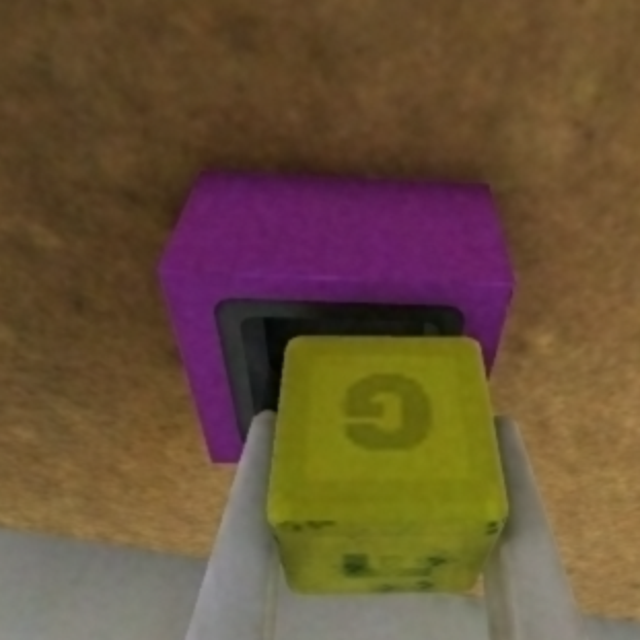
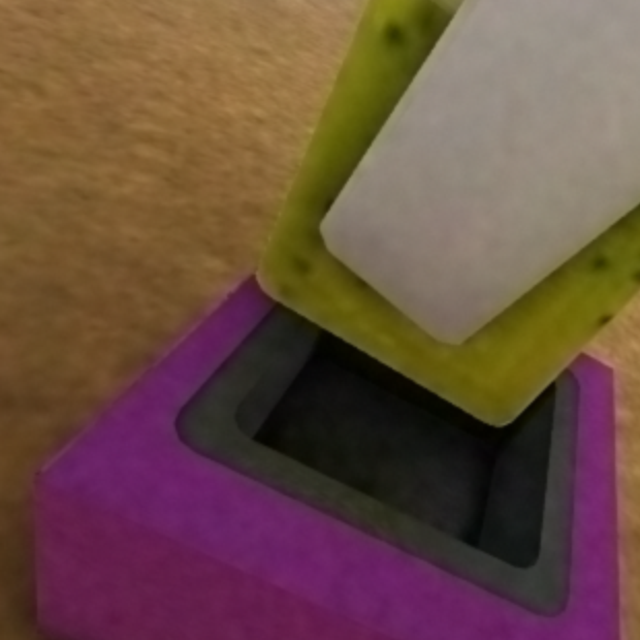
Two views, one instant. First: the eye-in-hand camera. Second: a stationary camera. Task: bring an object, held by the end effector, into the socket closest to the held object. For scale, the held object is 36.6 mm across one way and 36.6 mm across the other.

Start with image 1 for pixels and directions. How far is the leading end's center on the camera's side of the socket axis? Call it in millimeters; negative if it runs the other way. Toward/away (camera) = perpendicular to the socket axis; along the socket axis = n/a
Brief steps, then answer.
Image 1: leading end at (381, 388), socket at (340, 386)
Image 2: leading end at (412, 299), socket at (428, 396)
Let g be the gap along the axis, d the offset away from image 1's camera, and s the offset to the right in image 1
s ≈ 8.9 mm
In image 1 it looks 0.0 mm out along the axis: 0.76 g + 0.65 d - 0.03 s = 0.0
In image 2 it looks -9.7 mm across the axis (right is positive): 0.99 d - 0.14 s = -9.7
Solving: g = 7.7 mm, d = -8.5 mm
Answer: +8.5
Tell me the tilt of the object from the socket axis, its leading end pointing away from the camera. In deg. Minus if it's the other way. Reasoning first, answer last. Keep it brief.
If it were straight, the object would be seen about 49° from end-on
It's seen about 54° from end-on
Its tail end leans 54 - 49 = 5° away from the camera, so its leading end points toward the camera
Answer: -5
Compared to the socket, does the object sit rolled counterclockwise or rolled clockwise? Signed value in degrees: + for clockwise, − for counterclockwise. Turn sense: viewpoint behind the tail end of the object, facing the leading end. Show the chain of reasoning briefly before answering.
Across its leading end, its midline runs from (295, 388) to (466, 388)
Matched to the socket, that would run from (295, 386) to (465, 389)
So it's rolled about 1° counterclockwise
Answer: -1
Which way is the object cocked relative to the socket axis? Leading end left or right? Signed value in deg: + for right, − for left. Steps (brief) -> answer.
Leading end at (381, 388)
30 mm back along its center line: (384, 526)
If it were straight, that would be at (382, 520)
The difference has a component of 3.1 px right
At about 5.74 px/mm, that's 3.1 / 5.74 = 0.5 mm
Its tail end leans asin(0.5 / 30) = 1° that way, so its leading end points left
Answer: -1
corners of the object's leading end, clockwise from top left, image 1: (287, 330), (479, 331), (455, 433), (301, 433)
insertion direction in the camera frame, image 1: [-0.01, -0.71, 0.71]
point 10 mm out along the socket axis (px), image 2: (458, 349)
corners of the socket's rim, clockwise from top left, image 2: (349, 264), (557, 377), (537, 578), (222, 425)
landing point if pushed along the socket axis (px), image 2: (393, 335)
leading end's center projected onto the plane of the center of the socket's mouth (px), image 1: (381, 361)
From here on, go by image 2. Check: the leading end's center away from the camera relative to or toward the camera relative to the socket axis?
away
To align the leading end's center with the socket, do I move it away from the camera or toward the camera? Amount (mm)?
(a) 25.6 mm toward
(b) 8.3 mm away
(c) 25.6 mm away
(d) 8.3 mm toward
d
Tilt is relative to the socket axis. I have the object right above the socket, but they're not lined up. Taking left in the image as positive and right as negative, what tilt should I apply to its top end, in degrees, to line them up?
5°
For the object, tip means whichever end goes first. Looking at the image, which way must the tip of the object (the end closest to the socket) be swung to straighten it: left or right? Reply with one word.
right
